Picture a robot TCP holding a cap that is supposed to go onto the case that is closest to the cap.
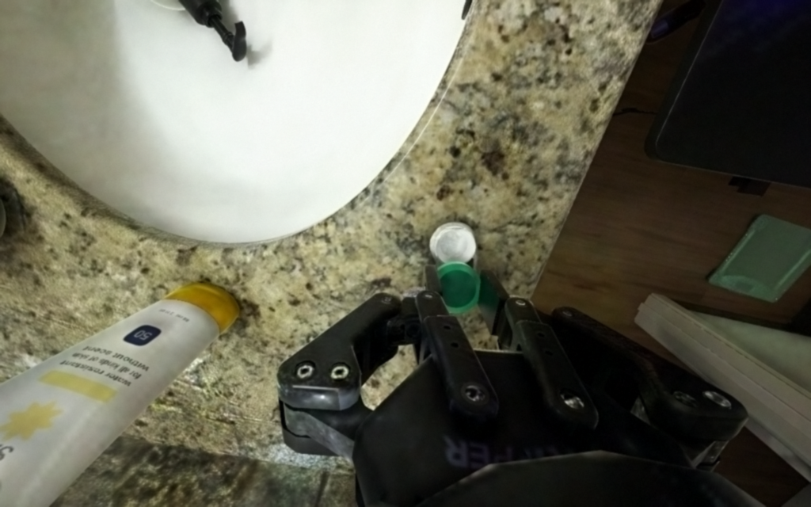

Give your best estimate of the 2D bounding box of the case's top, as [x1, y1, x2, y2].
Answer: [434, 228, 475, 266]

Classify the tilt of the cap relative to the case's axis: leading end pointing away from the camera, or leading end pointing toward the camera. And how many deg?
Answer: 12 degrees away

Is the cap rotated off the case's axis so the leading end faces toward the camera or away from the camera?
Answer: Away

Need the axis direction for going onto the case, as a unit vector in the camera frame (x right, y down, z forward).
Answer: [0.03, -0.37, 0.93]

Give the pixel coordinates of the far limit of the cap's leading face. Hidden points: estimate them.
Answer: [461, 307]

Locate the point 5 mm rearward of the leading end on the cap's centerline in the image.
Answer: [455, 287]

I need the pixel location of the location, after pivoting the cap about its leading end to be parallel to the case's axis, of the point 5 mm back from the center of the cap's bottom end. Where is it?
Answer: [455, 288]

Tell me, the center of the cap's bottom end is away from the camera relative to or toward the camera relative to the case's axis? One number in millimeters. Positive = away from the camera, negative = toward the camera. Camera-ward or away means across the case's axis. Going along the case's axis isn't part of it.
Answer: 18.4

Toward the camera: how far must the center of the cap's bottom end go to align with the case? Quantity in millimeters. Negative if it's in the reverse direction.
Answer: 18.4

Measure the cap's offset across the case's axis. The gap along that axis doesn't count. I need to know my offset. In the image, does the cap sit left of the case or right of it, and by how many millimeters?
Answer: Left of it, 7.8 mm

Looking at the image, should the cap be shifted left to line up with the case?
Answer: No

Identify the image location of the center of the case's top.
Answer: [455, 248]

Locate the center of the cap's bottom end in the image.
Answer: [454, 285]

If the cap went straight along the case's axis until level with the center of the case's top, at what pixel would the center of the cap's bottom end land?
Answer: [451, 275]

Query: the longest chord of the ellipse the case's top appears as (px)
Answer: 41

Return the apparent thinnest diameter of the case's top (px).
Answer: 38

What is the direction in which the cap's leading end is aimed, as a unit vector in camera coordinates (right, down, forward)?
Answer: [0.01, -0.15, 0.99]
